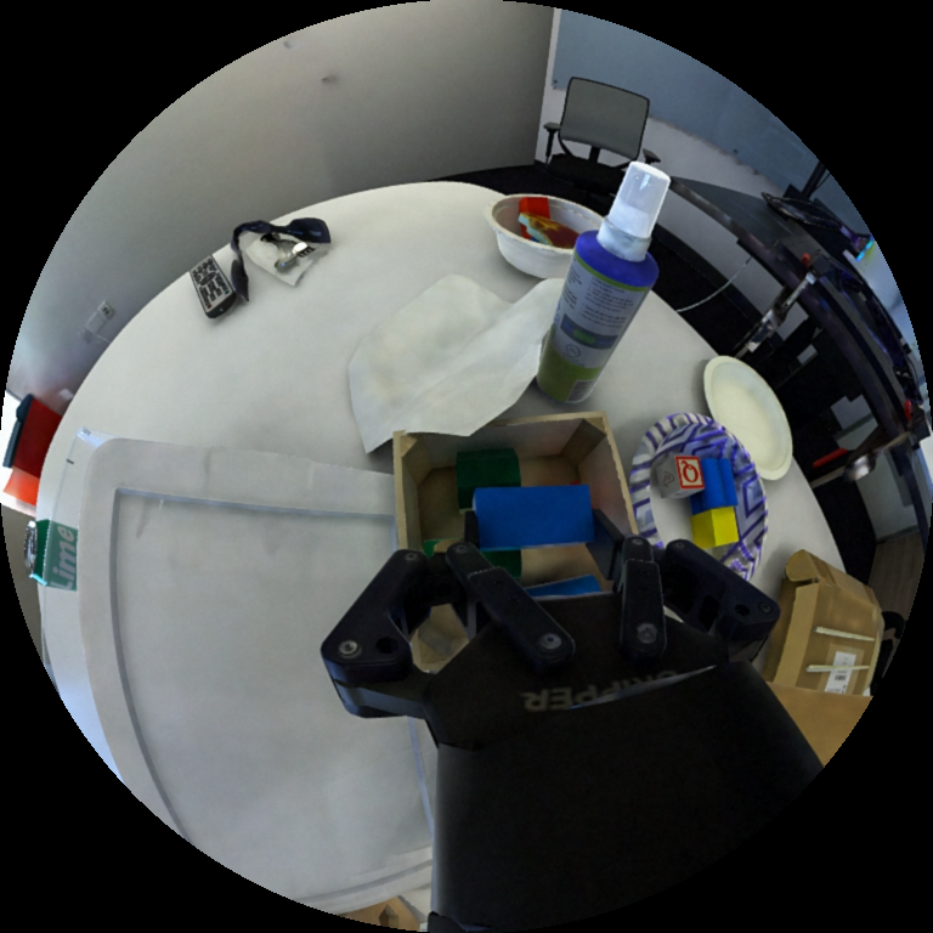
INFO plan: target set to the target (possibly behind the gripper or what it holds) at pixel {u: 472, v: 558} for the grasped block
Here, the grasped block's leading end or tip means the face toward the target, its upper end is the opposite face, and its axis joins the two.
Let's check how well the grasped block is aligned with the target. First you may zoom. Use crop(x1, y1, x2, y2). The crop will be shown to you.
crop(320, 410, 640, 730)
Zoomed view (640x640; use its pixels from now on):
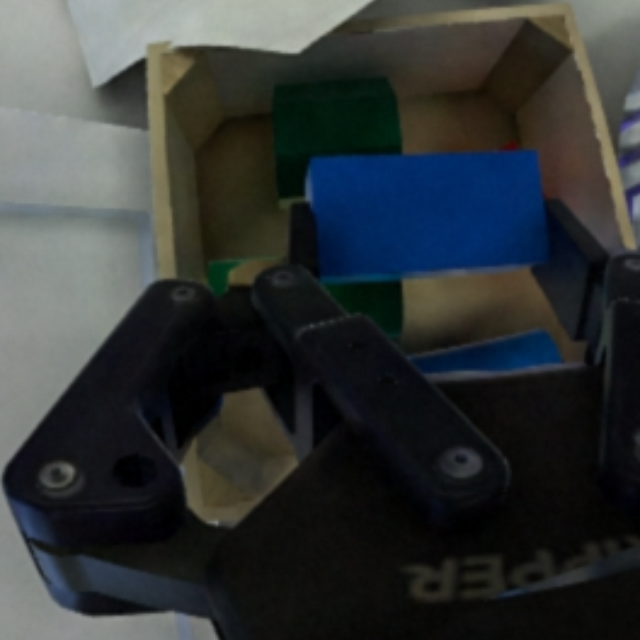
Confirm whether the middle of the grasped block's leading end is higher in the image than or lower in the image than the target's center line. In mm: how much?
18.2 mm higher
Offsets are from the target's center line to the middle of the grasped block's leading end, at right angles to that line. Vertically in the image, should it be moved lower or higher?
Lower
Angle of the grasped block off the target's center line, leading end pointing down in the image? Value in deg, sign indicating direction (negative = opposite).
-1
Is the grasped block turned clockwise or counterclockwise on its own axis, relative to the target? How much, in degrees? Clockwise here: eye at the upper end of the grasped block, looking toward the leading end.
3° clockwise
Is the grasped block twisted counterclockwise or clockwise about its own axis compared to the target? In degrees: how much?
3° clockwise
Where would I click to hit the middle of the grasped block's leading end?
(409, 228)
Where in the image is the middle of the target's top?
(305, 297)
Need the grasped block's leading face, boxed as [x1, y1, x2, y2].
[305, 175, 510, 284]
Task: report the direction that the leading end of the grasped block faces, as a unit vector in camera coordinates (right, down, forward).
[-0.03, 0.32, 0.95]
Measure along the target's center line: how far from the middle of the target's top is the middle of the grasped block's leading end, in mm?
Unclear when looking along the axis: about 5 to 25 mm. A look from the side would help.
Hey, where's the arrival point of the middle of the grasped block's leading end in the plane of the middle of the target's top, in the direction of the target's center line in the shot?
(401, 236)
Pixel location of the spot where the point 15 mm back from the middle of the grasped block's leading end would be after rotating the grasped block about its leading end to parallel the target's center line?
(420, 219)
